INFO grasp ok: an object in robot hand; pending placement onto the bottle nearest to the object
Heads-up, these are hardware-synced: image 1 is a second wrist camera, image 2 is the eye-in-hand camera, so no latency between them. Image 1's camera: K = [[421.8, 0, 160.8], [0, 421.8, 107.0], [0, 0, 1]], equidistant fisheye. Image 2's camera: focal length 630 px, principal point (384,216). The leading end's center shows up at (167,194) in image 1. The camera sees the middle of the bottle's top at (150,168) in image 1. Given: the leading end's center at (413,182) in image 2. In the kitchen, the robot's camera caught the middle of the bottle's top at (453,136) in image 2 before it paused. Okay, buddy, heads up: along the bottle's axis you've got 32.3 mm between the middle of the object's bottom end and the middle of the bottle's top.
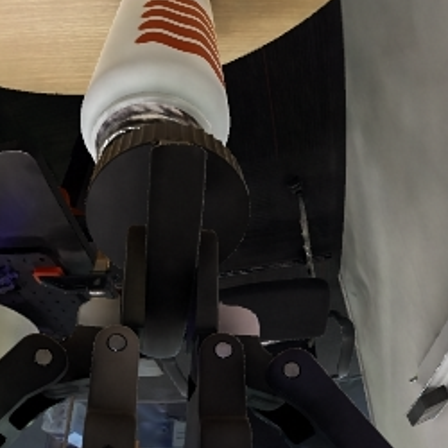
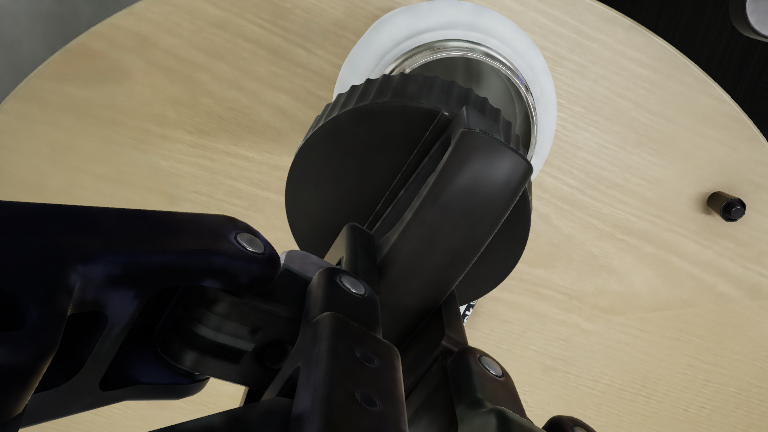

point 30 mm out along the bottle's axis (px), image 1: (146,210)
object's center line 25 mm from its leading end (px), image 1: (167,224)
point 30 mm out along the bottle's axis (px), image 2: (464,155)
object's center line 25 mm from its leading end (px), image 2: (401,227)
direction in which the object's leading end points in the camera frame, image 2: [0.17, -0.53, 0.83]
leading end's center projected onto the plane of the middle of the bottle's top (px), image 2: (408,158)
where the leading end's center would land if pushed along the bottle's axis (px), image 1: (169,149)
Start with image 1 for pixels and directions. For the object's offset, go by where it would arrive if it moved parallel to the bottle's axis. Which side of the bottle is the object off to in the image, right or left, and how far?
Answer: Right, 9 mm
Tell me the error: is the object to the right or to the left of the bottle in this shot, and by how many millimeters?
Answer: To the right, 9 millimeters
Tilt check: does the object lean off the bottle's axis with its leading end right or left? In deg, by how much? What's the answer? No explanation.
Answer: left, 1°
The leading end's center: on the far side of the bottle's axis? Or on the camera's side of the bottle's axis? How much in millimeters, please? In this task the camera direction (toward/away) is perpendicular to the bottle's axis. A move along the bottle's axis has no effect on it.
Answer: camera's side, 15 mm
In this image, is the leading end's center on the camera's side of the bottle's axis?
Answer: yes
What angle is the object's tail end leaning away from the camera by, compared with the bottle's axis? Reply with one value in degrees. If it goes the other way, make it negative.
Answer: -17
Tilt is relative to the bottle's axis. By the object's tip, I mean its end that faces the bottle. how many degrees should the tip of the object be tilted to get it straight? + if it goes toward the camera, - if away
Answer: +17°
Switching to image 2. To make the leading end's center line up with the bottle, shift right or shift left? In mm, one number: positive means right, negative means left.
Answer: 15
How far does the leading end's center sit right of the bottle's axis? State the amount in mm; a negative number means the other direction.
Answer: -15
